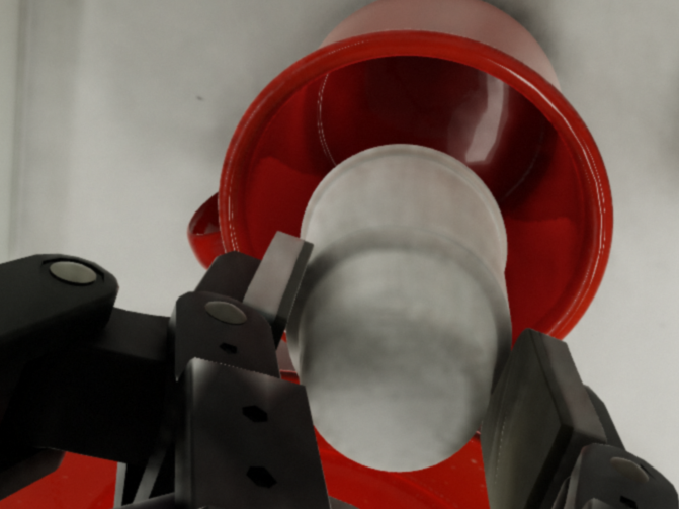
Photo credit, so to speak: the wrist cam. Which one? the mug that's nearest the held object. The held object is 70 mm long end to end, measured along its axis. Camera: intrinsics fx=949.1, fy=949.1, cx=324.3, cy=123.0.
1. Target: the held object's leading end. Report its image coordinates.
[402, 243]

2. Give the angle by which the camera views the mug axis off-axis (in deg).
26.2 degrees

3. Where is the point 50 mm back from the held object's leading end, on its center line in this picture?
[396, 339]

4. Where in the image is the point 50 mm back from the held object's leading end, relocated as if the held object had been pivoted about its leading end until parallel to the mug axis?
[376, 375]

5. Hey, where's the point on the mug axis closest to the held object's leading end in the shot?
[405, 245]

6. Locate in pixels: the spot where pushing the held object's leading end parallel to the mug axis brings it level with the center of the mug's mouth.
[406, 224]

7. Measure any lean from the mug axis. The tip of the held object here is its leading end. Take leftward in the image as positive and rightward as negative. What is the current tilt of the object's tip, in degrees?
2.4°

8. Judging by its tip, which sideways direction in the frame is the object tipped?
Left

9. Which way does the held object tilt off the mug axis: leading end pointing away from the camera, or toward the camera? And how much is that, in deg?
Away, 8.5 degrees

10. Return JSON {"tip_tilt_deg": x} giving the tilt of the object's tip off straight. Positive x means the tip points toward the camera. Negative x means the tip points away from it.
{"tip_tilt_deg": -8.5}

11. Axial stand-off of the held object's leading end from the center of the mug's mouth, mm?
10 mm
